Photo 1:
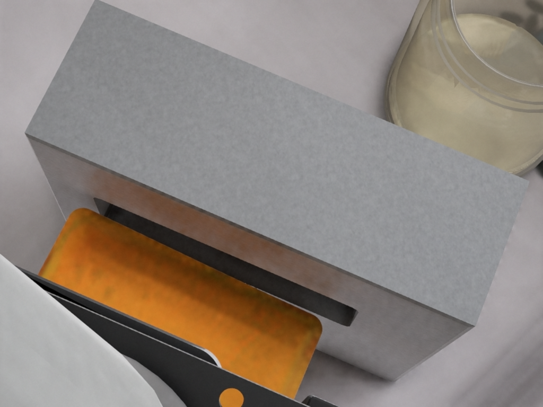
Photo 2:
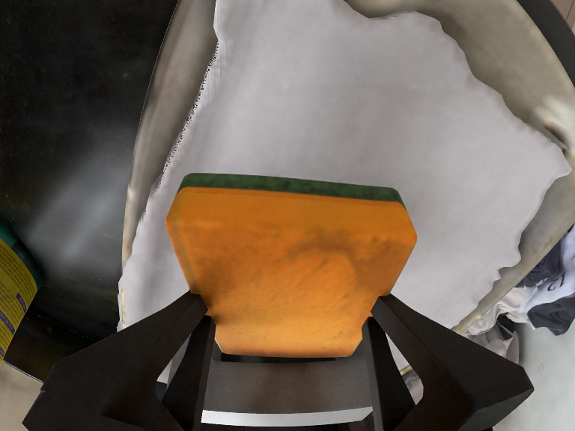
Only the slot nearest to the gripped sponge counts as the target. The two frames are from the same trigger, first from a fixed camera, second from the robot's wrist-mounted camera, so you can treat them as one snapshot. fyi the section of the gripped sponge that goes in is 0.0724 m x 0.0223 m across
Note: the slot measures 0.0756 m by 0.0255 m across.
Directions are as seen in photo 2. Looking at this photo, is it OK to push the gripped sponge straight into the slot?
No. Tilt the gripped sponge's rear end 7° away from the camera, pivoting on its leading end. Twist it 2° counterclockwise, as seen from its rear end. Shift the gripped sponge 5 mm left. Then slide it straight in.
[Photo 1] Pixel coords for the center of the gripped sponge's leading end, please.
(198, 272)
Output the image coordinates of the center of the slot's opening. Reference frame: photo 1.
(224, 263)
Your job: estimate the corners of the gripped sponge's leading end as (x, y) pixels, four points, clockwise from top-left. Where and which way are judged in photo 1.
(79, 202), (325, 316), (310, 337), (81, 230)
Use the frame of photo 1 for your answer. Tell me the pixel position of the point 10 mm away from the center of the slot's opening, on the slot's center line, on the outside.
(209, 297)
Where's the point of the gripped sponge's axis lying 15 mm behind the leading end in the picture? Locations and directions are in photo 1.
(174, 321)
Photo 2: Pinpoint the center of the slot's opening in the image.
(277, 343)
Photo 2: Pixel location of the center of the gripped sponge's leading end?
(287, 340)
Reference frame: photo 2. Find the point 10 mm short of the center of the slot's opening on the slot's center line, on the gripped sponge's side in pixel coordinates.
(277, 335)
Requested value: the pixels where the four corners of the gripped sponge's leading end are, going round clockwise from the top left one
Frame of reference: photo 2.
(227, 320), (346, 323), (349, 357), (223, 354)
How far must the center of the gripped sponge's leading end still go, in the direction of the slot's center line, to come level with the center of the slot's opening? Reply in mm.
5 mm
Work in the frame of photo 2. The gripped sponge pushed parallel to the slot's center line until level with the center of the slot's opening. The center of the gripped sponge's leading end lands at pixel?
(286, 344)
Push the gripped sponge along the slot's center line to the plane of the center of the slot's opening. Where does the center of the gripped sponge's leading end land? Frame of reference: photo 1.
(206, 255)
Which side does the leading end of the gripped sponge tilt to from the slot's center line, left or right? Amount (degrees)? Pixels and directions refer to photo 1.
Right, 1°
